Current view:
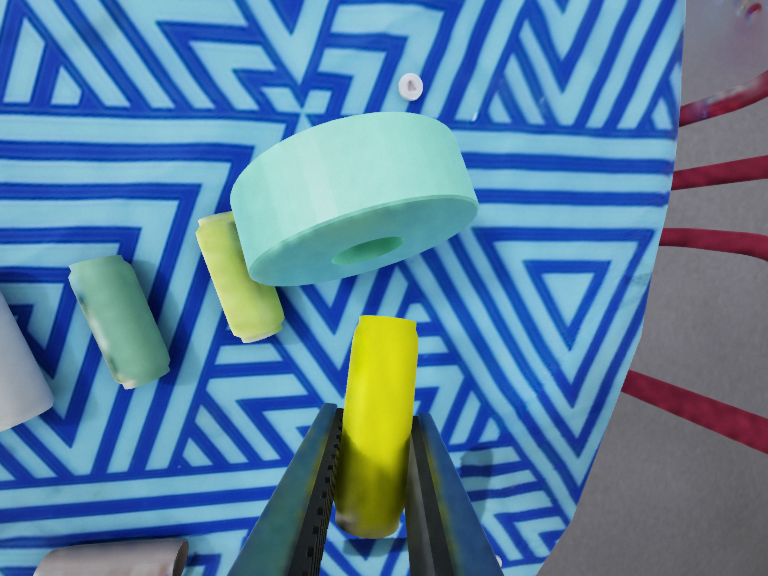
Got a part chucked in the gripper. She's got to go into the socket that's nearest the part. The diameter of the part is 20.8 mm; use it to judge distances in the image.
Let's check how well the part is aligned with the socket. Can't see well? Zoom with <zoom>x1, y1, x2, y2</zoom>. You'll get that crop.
<zoom>160, 116, 620, 576</zoom>
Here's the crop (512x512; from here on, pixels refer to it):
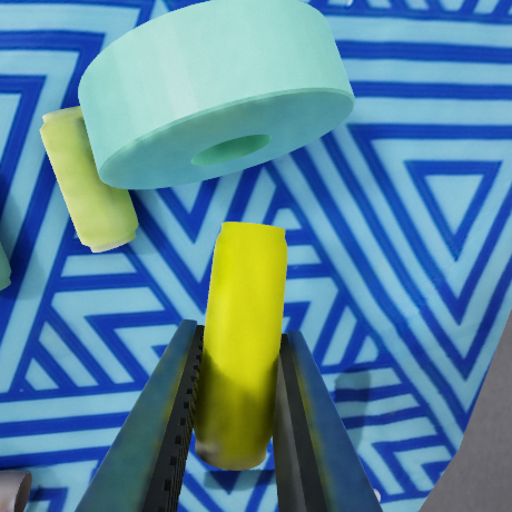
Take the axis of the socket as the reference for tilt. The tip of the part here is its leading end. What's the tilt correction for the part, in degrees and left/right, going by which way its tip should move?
23° left
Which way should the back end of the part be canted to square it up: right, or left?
It should be canted right.
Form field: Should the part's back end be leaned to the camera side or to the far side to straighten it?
The back end should be leaned 5° to the far side.
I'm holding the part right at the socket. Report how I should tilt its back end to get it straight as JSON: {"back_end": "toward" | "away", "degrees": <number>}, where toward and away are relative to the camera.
{"back_end": "away", "degrees": 5}
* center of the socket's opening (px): (231, 150)
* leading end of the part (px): (253, 226)
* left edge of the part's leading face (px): (222, 223)
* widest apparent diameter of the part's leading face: 64 px
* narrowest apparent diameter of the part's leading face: 6 px
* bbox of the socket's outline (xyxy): [190, 134, 271, 165]
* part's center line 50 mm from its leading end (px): (233, 418)
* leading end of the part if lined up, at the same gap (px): (254, 226)
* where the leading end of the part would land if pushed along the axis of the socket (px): (230, 149)
